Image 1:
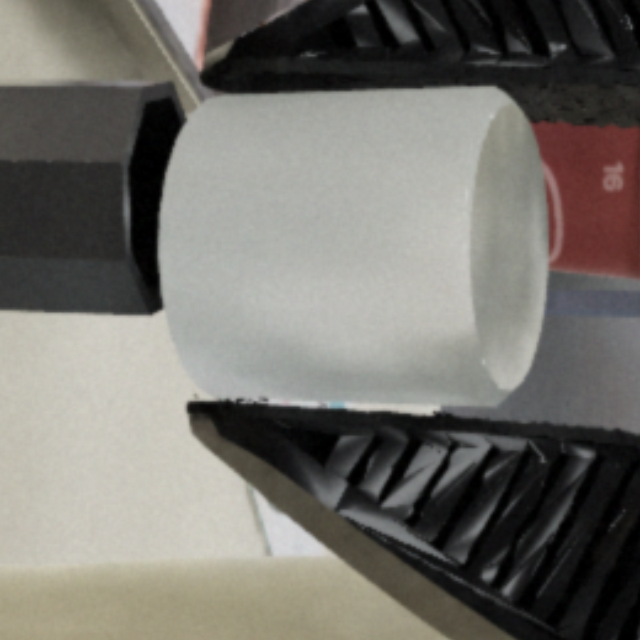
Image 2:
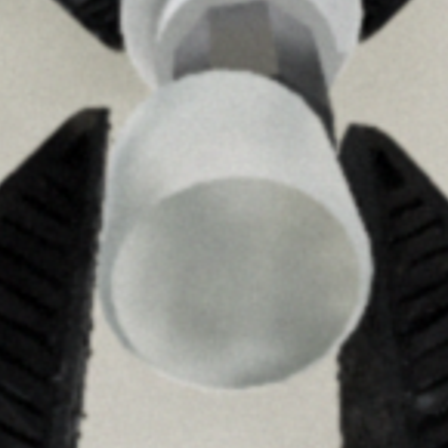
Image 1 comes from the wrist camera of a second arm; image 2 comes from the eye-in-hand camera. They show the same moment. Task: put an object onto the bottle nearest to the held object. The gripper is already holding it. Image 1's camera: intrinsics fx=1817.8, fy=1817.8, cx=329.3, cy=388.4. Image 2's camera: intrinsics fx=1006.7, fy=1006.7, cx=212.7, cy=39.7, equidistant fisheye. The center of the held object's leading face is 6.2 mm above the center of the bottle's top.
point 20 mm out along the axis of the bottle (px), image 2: [266, 245]
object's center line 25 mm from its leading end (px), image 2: [235, 282]
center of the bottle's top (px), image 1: [161, 197]
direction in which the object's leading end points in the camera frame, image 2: [-0.04, -0.29, 0.96]
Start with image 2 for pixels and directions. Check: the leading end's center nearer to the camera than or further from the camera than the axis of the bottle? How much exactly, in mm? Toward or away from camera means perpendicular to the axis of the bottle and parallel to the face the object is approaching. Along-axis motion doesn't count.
nearer, 0.5 mm
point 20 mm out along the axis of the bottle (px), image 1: [379, 202]
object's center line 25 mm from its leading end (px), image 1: [496, 248]
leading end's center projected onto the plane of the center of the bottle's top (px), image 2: [221, 149]
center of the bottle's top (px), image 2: [255, 150]
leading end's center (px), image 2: [222, 176]
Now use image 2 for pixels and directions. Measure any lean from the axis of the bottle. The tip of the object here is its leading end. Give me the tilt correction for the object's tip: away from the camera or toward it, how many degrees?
Toward the camera, 8°
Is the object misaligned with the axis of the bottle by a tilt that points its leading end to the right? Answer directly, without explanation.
no
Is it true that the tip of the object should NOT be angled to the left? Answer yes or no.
yes
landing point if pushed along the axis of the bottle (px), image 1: [160, 246]
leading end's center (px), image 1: [226, 248]
